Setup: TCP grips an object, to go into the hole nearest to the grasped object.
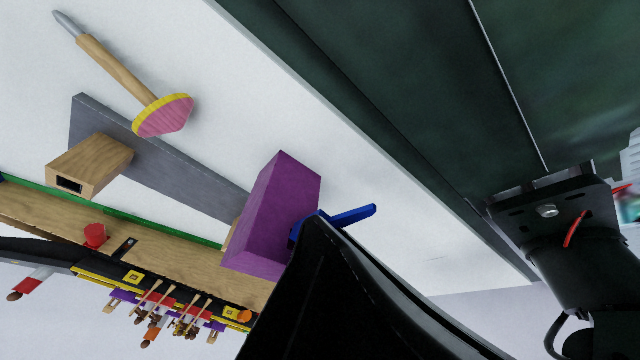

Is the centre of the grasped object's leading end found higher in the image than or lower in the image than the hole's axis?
higher

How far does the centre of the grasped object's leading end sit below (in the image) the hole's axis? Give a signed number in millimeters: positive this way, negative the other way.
-4

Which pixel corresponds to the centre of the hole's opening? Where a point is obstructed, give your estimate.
(298, 242)

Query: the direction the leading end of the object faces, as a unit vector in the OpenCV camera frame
[-0.65, 0.46, 0.61]

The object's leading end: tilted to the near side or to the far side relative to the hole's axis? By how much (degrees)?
0°

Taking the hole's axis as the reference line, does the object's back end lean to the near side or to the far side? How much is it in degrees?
0°

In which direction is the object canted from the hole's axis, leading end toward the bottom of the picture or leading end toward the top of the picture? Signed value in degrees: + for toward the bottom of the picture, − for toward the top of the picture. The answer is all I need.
-1

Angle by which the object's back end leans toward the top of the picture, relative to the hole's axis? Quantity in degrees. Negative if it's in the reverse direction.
-1

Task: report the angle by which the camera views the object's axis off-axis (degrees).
39

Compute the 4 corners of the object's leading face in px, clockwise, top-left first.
(294, 222), (309, 233), (304, 248), (288, 237)

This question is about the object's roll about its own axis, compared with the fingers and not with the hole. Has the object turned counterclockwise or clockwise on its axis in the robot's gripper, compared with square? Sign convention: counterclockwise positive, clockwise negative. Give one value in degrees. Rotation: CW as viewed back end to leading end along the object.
-11

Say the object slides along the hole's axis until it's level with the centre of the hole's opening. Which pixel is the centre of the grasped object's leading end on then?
(296, 237)

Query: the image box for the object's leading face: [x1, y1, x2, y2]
[288, 222, 309, 248]

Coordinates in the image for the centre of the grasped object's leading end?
(299, 235)

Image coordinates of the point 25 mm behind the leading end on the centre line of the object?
(324, 223)

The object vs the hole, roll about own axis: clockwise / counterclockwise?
clockwise

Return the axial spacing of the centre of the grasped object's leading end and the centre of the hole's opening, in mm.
4

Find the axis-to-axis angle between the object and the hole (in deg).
1
